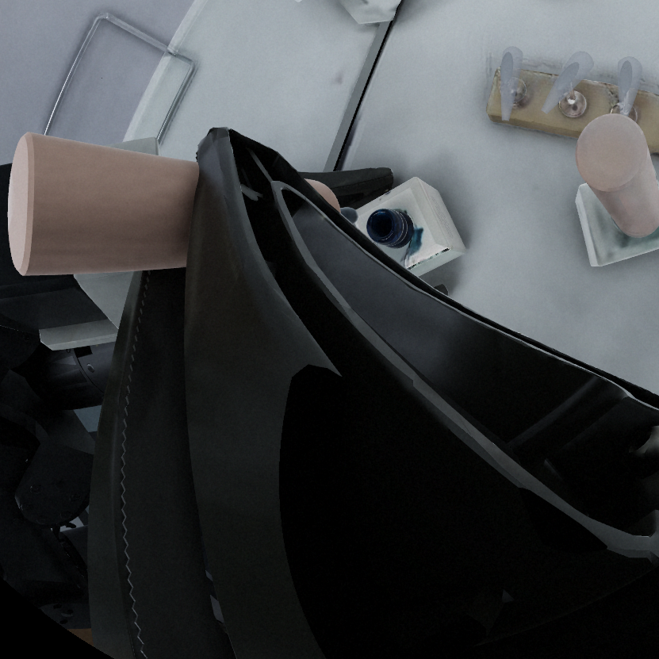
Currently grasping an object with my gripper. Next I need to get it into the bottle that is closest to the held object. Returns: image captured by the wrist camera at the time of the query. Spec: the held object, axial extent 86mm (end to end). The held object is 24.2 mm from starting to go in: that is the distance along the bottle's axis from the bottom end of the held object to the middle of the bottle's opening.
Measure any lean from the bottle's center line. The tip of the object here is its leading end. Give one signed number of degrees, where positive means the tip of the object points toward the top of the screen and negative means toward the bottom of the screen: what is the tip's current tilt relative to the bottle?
6
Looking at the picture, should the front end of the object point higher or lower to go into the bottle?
lower
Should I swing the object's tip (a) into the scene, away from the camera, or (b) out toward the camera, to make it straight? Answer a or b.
b
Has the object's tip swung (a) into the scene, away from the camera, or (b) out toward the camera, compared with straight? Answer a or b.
a
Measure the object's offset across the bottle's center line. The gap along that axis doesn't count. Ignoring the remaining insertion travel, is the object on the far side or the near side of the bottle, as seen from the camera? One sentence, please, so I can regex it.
It is on the near side.
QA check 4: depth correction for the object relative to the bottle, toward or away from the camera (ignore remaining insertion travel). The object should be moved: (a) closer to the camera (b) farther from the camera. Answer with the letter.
b
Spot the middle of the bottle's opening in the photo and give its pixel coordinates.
[380, 225]
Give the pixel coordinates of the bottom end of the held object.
[352, 216]
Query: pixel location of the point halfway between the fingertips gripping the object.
[211, 187]
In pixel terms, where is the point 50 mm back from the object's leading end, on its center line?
[233, 215]
